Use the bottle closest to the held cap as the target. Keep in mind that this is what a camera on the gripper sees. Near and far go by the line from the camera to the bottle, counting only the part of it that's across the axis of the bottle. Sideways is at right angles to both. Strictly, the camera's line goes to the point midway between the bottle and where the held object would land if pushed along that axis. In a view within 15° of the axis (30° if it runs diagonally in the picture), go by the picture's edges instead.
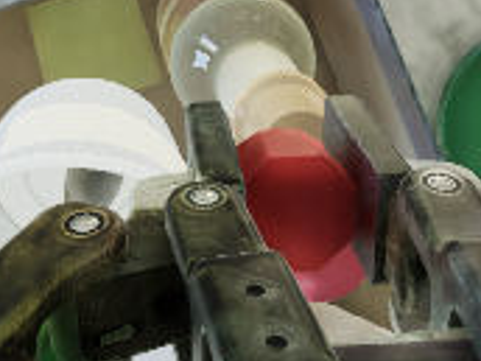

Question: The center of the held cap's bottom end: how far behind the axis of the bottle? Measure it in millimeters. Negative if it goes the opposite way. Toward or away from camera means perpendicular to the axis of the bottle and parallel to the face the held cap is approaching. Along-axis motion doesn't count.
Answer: -8
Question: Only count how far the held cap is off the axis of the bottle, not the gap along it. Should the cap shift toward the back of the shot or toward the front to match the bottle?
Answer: Toward the back
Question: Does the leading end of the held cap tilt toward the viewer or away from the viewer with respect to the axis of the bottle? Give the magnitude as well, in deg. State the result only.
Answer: Toward, 1°
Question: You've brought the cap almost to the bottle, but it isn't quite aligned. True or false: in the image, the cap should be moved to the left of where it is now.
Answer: False
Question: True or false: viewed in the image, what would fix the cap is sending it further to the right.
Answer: True
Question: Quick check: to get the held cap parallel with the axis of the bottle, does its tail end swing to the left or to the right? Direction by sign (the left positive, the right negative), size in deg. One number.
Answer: -1
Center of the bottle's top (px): (299, 146)
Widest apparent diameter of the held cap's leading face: 119 px
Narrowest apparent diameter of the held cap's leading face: 110 px
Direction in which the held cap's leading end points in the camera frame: [-0.06, -0.23, 0.97]
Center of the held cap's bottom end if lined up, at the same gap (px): (331, 193)
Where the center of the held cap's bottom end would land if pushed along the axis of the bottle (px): (254, 138)
